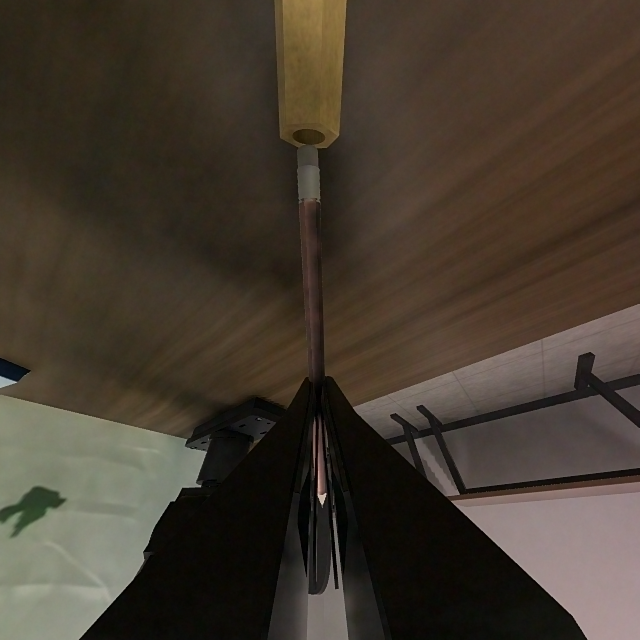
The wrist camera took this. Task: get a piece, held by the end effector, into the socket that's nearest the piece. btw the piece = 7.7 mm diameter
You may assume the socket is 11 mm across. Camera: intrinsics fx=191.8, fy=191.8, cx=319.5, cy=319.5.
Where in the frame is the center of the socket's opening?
x=308, y=137

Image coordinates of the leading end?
x=307, y=148

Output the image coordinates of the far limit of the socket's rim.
x=308, y=144

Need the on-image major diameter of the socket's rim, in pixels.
33 px

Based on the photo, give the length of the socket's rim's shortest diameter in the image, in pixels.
16 px

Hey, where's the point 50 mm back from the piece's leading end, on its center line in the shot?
x=313, y=298

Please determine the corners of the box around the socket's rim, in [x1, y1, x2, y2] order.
[292, 128, 325, 144]

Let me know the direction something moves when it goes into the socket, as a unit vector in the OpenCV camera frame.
[0.03, -0.92, -0.40]

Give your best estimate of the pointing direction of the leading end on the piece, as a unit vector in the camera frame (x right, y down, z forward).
[-0.03, -0.95, -0.31]

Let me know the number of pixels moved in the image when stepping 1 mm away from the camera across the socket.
1.4

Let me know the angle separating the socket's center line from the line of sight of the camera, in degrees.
70 degrees

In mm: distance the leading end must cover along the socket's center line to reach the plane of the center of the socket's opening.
4.0 mm

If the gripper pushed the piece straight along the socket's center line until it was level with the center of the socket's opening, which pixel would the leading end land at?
x=307, y=132

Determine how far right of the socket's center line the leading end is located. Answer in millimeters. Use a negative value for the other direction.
-0.5

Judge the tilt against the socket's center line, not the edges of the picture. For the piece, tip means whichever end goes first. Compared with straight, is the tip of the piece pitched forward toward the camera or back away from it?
The tip is pitched back away from the camera.

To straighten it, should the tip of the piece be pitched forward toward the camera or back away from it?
The tip should be pitched forward toward the camera.

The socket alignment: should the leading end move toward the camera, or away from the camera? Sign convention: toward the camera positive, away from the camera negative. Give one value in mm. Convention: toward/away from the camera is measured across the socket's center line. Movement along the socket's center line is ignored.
-3.0

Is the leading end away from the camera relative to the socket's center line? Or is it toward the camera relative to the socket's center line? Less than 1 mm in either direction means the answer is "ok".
toward

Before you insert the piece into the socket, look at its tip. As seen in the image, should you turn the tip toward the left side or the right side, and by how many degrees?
The right side, 3 degrees

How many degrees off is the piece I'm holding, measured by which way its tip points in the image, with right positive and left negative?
-3°
